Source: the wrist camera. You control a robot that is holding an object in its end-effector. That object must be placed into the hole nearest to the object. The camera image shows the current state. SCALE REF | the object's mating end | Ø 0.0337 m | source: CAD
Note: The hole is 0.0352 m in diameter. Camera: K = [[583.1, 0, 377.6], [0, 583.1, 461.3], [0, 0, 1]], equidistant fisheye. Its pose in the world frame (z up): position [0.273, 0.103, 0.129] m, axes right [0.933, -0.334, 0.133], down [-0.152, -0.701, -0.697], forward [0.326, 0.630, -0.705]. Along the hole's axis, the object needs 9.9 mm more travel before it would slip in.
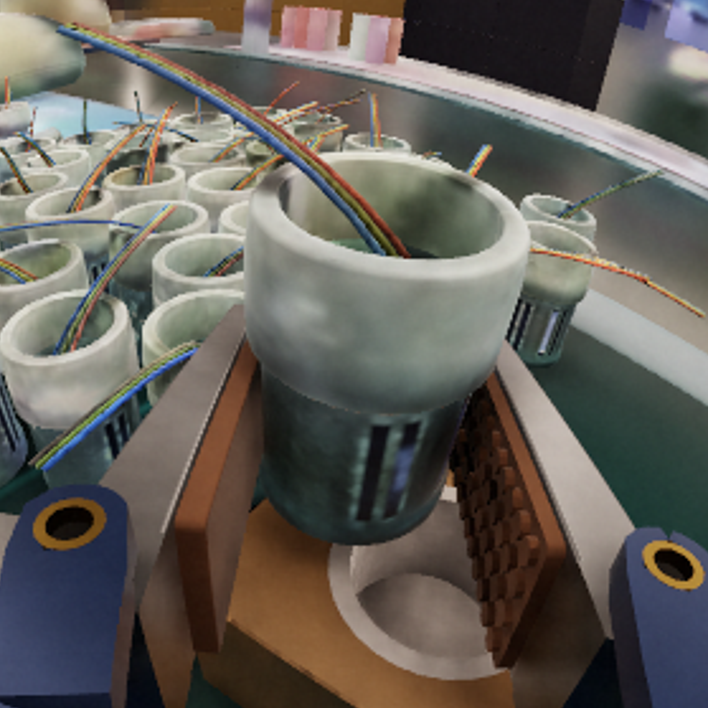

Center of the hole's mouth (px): [446, 571]
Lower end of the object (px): [352, 467]
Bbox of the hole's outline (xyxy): [350, 499, 537, 658]
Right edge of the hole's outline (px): [537, 593]
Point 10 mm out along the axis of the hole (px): [459, 539]
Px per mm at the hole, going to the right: 5.4
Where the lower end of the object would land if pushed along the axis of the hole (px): [347, 502]
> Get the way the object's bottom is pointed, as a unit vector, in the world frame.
[0.04, 0.09, -1.00]
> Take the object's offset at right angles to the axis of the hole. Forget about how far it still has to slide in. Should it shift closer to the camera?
Yes
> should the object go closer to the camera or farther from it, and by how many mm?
closer to the camera, 10.2 mm
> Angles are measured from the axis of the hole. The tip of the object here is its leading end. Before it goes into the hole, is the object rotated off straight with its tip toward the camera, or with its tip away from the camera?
It's rotated with its tip away from the camera.
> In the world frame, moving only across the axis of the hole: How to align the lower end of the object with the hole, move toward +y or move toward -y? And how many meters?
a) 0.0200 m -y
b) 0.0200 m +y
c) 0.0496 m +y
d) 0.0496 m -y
a
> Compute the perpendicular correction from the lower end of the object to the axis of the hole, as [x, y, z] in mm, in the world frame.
[12.7, -20.0, 0.0]
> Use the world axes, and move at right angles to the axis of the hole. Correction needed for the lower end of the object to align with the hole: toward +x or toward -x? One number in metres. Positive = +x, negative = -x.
0.0127
